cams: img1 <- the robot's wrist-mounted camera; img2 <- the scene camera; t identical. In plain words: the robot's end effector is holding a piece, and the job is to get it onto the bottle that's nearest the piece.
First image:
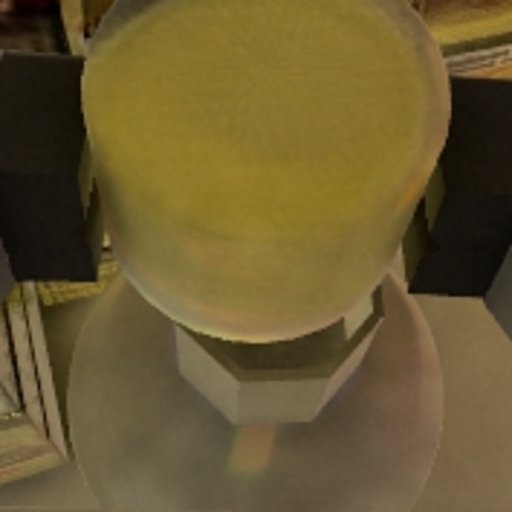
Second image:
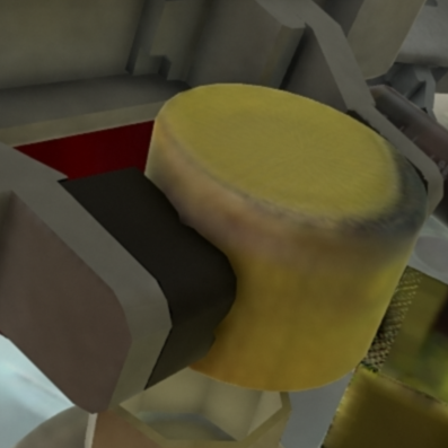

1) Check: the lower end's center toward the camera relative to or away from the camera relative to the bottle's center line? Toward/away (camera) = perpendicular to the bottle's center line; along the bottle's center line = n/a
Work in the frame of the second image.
away
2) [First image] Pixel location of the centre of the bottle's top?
[278, 278]
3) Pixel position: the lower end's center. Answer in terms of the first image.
[255, 203]
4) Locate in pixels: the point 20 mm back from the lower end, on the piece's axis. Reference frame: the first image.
[266, 101]
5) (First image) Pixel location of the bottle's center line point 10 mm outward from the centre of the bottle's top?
[284, 245]
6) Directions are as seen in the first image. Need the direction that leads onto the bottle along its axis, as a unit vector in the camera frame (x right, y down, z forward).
[-0.08, 0.52, 0.85]
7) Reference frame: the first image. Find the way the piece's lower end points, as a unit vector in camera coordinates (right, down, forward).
[-0.08, 0.53, 0.84]
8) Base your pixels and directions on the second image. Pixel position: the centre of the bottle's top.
[198, 378]
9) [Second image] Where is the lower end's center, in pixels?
[254, 306]
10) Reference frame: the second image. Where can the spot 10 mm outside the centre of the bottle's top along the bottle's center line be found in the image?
[212, 328]
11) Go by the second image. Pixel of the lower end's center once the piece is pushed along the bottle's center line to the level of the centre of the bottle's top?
[231, 379]
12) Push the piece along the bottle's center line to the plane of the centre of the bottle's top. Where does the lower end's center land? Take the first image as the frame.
[249, 255]
